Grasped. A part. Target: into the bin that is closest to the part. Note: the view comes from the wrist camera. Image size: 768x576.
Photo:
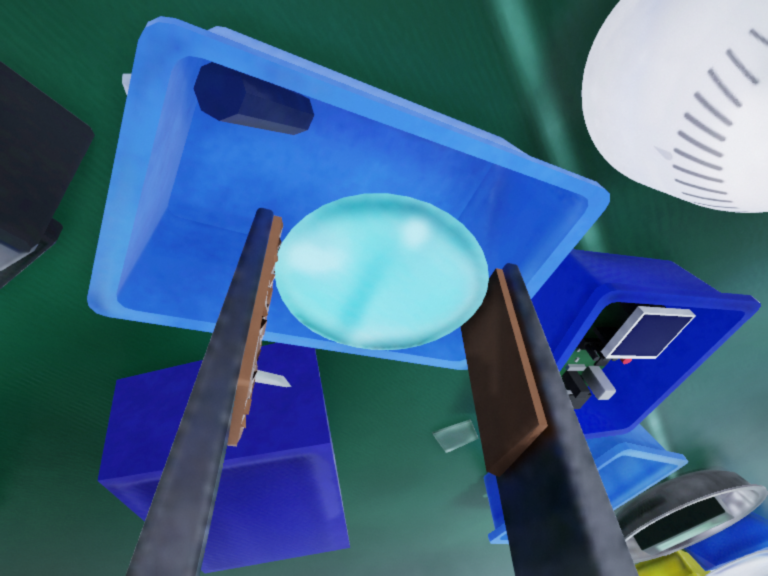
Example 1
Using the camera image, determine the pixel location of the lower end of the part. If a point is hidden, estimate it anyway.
(380,285)

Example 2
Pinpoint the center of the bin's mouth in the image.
(368,250)

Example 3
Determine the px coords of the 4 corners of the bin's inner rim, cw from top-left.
(175,22), (594,202), (463,362), (116,305)

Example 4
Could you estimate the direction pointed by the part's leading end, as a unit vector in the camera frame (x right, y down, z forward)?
[-0.04, -0.74, 0.67]

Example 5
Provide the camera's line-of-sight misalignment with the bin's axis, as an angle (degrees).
38.8°

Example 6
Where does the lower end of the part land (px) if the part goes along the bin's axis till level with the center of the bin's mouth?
(364,238)

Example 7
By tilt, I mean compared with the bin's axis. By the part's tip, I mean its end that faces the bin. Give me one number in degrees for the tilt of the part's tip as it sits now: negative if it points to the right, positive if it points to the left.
-11.8°

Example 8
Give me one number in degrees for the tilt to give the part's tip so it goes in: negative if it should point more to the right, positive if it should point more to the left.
+11.8°

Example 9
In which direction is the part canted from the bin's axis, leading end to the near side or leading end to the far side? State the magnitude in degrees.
Near side, 3.1°

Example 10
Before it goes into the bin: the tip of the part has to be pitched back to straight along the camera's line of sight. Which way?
Away from the lens

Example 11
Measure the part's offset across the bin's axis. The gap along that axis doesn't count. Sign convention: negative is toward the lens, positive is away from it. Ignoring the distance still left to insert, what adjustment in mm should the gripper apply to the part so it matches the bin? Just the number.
5.2

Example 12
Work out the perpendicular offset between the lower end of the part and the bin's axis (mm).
5.2 mm
